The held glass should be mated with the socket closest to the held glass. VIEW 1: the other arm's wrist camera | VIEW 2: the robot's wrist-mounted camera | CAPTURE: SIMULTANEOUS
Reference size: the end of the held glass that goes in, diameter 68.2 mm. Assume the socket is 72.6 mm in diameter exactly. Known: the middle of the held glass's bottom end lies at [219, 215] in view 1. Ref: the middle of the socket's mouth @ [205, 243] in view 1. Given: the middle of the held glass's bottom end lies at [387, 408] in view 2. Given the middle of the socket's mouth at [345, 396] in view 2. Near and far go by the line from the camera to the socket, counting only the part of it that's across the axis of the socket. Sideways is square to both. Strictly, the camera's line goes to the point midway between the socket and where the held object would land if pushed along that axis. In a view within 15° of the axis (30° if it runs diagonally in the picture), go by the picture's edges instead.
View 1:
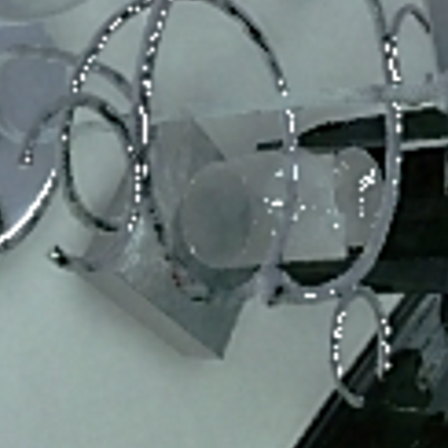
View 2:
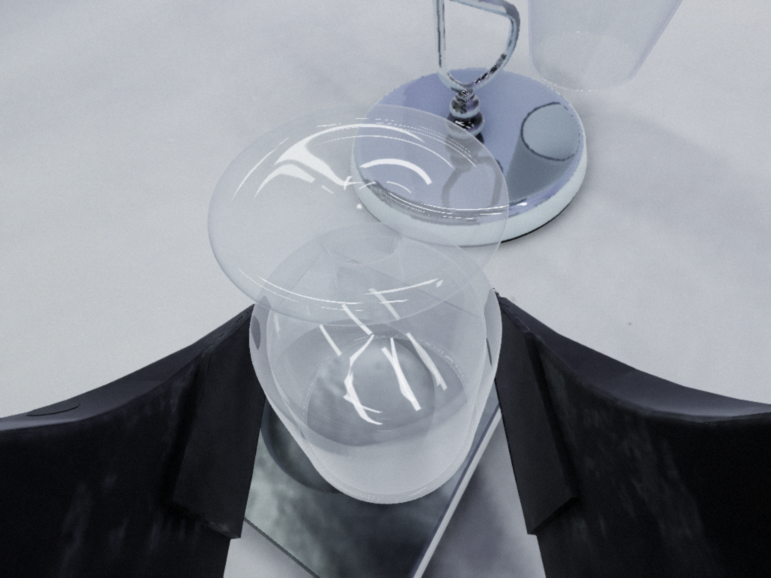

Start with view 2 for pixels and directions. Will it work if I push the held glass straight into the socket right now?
Not yet. Tilt the held glass's tail end 5° left, pivoting on its leading end. Move the held glass 13 mm left and 14 mm to the far side. Then guide it straight in.
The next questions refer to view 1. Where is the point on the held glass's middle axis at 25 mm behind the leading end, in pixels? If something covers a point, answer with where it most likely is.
[246, 211]
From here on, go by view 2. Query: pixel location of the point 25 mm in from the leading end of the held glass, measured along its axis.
[383, 382]
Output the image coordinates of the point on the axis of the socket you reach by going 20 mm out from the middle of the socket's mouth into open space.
[334, 378]
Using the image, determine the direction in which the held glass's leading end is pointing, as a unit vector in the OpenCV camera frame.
[0.05, 0.58, 0.81]
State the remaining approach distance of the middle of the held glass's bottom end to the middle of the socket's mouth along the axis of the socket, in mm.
4 mm
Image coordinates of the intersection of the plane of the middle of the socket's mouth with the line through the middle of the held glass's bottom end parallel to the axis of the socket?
[388, 412]
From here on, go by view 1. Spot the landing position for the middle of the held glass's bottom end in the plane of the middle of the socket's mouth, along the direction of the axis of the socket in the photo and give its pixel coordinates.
[214, 215]
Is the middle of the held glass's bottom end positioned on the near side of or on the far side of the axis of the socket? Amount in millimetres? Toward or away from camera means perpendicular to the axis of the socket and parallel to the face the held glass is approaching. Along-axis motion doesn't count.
far side, 8 mm
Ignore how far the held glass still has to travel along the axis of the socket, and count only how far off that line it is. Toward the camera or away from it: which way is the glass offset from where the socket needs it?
Away
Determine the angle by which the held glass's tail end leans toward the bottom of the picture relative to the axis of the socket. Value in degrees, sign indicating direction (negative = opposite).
-4
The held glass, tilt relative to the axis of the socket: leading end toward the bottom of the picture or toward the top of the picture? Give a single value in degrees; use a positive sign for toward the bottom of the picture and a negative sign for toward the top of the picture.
4
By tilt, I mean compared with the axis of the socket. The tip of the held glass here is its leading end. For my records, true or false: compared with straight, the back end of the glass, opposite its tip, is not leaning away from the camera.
True
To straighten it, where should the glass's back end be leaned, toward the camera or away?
It should be leaned away from the camera.
